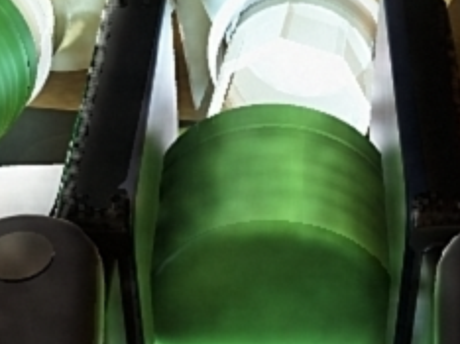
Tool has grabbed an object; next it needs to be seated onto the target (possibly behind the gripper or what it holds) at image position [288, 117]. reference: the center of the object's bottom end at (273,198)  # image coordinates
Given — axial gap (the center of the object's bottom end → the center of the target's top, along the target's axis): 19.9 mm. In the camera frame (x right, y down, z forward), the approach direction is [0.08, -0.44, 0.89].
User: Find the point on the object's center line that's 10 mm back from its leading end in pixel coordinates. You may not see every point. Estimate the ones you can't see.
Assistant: (272,264)

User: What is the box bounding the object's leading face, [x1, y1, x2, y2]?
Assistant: [152, 102, 392, 281]

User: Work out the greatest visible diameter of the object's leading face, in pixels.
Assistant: 240

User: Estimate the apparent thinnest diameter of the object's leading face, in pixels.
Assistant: 179

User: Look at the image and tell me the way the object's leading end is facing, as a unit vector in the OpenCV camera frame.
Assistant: [-0.01, -0.63, 0.77]

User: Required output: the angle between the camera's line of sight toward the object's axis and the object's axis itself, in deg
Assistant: 42

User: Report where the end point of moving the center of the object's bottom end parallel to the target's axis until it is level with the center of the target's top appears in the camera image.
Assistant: (290,120)

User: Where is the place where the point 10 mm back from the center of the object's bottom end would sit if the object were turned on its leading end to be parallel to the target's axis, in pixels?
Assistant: (262,246)

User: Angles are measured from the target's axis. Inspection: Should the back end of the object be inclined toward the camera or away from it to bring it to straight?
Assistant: The back end should be inclined 12° toward the camera.

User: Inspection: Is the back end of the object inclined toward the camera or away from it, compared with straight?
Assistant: The back end is inclined 12° away from the camera.

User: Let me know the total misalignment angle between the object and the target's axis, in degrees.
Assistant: 14
